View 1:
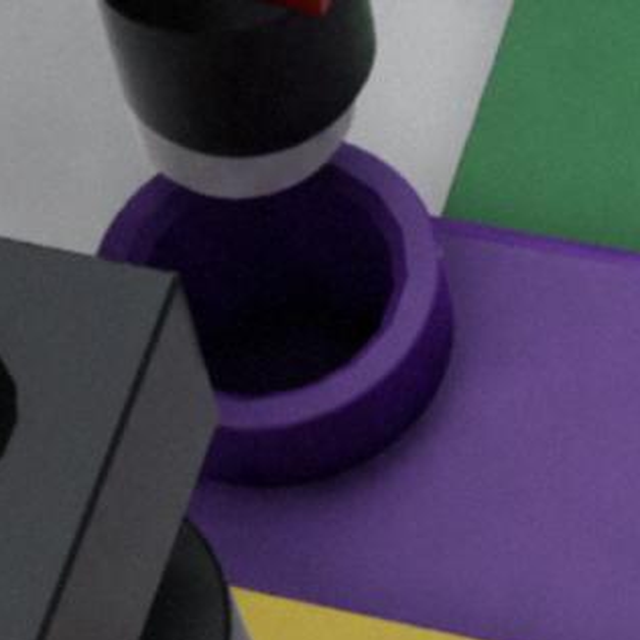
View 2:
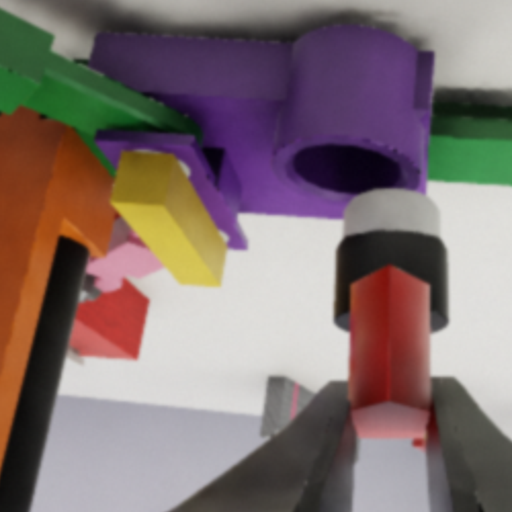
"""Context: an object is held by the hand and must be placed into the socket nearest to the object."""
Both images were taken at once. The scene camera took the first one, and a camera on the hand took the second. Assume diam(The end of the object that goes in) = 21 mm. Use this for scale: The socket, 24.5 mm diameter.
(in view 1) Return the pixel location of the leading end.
(248, 121)
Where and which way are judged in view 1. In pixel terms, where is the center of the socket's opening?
(263, 275)
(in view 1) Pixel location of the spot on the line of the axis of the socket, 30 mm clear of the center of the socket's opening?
(201, 84)
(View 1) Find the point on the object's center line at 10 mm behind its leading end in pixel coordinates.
(231, 50)
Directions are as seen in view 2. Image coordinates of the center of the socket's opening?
(346, 175)
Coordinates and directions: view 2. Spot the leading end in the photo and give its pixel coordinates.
(392, 206)
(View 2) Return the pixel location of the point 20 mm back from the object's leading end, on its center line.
(391, 294)
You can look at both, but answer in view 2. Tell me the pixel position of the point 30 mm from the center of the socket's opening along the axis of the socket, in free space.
(332, 301)
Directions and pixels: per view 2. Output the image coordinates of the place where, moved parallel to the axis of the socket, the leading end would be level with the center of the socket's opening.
(395, 171)
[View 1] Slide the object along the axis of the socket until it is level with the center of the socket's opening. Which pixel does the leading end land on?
(264, 174)
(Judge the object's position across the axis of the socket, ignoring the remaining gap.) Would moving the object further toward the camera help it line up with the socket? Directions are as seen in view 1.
Yes
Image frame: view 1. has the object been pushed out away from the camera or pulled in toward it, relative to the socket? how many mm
pushed out away from the camera, 11 mm
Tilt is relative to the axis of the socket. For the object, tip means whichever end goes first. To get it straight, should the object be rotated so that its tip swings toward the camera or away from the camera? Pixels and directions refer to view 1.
Away from the camera
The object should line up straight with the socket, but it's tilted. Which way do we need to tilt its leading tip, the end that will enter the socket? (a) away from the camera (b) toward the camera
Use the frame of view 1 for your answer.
a
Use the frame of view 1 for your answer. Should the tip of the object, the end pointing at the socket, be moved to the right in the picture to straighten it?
Yes
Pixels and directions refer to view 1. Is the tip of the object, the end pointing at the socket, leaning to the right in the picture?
No
